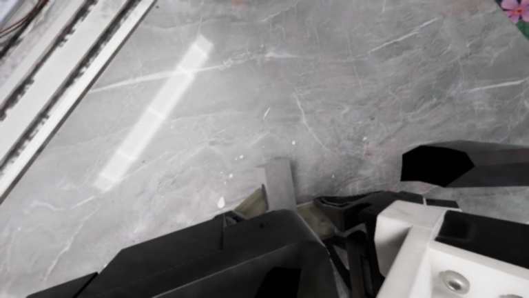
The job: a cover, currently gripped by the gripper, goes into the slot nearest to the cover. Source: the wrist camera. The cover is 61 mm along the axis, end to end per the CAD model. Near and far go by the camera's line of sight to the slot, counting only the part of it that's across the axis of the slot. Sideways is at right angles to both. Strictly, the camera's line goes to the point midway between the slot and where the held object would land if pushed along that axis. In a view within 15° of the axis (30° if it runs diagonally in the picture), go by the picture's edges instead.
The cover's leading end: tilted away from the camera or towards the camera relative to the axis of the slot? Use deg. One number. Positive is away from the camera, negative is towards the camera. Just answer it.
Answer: +14

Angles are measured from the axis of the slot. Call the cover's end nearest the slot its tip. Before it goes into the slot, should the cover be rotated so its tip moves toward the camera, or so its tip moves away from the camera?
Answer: It should be rotated so its tip moves toward the camera.

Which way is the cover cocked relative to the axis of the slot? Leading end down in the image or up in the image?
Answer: up

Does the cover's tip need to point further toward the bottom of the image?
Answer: Yes
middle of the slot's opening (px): (265, 197)
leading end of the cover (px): (263, 197)
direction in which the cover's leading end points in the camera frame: [0.50, -0.27, 0.82]
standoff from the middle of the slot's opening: 1 mm
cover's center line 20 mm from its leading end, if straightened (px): (247, 205)
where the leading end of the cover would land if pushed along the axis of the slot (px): (264, 197)
